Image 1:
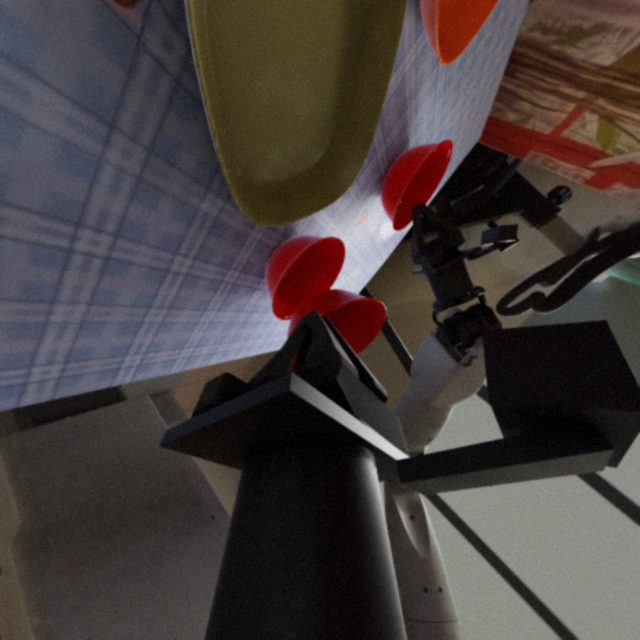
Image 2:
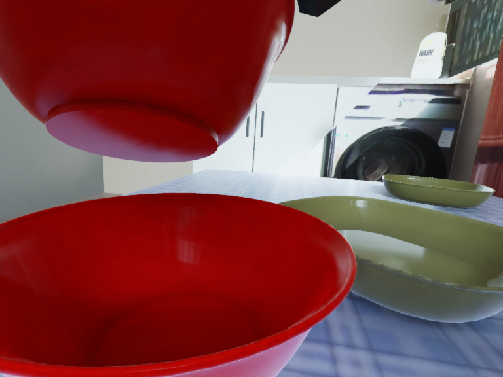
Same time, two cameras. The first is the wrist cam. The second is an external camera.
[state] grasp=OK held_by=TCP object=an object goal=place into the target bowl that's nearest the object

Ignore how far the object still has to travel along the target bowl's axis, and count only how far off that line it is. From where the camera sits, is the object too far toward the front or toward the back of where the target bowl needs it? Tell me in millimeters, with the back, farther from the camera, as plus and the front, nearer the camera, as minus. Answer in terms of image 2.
+14.8 mm
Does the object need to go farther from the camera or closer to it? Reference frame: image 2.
Closer to the camera, by 14.8 mm.
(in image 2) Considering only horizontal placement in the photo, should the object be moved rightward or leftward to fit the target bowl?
It should be moved rightward.
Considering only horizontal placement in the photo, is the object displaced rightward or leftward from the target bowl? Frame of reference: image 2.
It's displaced leftward.
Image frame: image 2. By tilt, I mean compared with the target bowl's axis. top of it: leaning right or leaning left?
right
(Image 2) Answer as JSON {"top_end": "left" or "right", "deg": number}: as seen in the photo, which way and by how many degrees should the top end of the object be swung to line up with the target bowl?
{"top_end": "left", "deg": 3}
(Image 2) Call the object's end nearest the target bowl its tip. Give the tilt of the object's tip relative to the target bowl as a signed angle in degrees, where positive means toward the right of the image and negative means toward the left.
-3°
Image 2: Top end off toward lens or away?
away
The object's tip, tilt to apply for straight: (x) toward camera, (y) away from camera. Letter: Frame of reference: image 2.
y
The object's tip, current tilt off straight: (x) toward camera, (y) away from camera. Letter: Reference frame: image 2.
x
